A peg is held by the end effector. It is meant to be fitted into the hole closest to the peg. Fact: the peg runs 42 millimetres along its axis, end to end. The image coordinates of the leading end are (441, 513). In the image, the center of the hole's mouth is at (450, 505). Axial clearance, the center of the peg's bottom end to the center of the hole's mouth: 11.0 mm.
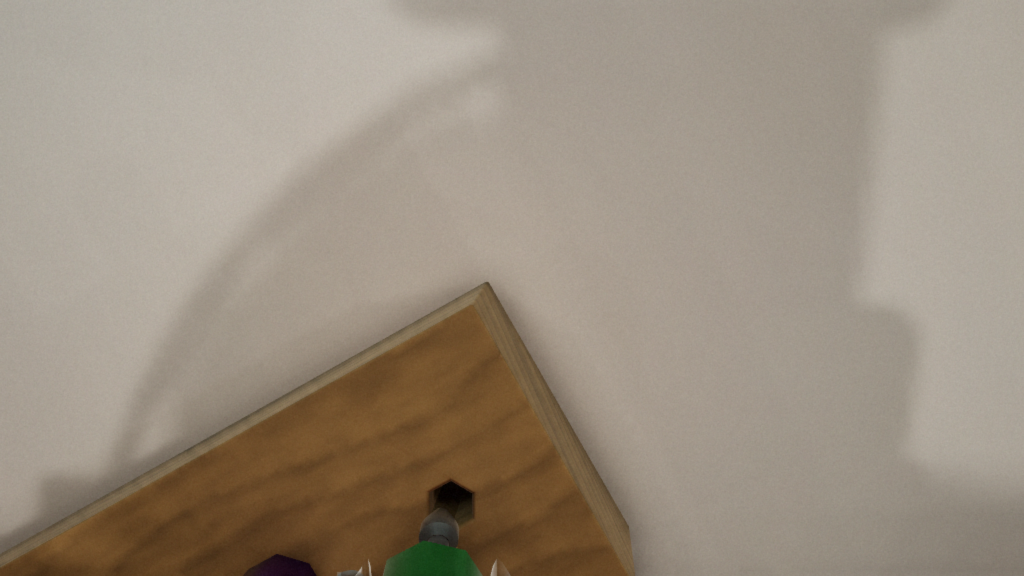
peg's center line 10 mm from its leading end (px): (436, 557)
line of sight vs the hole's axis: 20°
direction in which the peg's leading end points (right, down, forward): [0.00, -0.30, 0.95]
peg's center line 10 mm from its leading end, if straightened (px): (430, 543)
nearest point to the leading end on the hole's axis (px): (439, 535)
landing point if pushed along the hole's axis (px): (452, 484)

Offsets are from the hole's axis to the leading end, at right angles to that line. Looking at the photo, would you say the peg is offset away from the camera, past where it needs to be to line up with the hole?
No

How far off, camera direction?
3 mm too close to the camera.

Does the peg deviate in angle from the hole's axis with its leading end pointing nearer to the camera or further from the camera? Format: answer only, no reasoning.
nearer

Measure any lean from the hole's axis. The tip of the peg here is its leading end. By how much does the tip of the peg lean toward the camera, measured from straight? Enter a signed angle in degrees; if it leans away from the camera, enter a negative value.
8°
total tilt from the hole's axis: 10°
